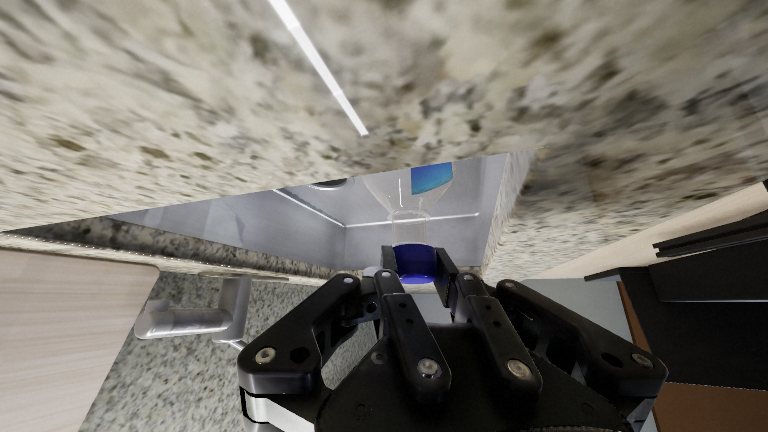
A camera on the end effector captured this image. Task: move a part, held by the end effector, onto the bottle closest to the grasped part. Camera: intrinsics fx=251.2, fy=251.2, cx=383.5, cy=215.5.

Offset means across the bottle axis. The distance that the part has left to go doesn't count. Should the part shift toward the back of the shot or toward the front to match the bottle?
Toward the back
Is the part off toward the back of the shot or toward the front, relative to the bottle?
Toward the front
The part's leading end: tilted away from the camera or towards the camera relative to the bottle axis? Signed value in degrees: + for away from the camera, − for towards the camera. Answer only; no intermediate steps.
6
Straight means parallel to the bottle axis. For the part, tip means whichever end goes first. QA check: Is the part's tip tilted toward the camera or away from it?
The tip is tilted 6° away from the camera.
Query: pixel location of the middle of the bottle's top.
[409, 245]
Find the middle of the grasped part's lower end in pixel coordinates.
[412, 250]
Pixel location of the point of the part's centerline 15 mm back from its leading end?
[413, 273]
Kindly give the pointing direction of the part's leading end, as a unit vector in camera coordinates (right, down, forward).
[0.02, -0.91, 0.41]
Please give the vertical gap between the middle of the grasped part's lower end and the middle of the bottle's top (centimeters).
0.62 cm
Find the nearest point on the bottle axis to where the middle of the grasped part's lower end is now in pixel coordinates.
[409, 254]
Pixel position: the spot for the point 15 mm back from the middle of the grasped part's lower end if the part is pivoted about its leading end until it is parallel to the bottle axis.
[413, 273]
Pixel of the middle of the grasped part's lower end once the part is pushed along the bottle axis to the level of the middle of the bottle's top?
[412, 241]
